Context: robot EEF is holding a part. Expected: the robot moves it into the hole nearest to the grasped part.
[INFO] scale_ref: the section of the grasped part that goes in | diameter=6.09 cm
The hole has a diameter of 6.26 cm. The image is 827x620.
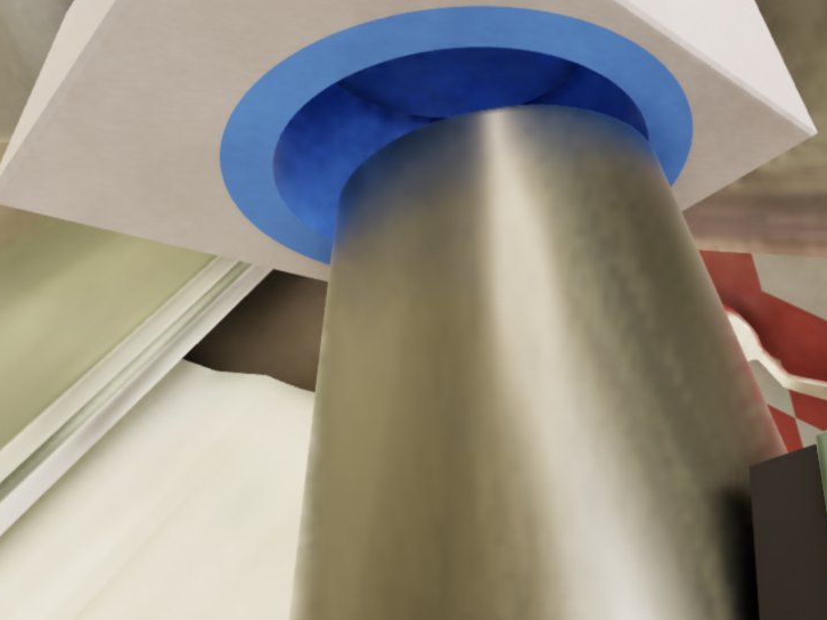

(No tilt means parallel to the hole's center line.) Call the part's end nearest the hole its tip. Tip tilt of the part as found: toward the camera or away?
As found, the tip is tilted 2° toward the camera.
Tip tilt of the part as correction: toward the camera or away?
As correction, the tip should be tilted 2° away from the camera.
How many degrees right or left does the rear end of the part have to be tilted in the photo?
2° left.
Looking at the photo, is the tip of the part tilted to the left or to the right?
To the left.
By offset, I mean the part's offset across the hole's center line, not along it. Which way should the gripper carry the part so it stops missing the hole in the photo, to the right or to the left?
It should carry it to the left.
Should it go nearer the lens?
Yes
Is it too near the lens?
No
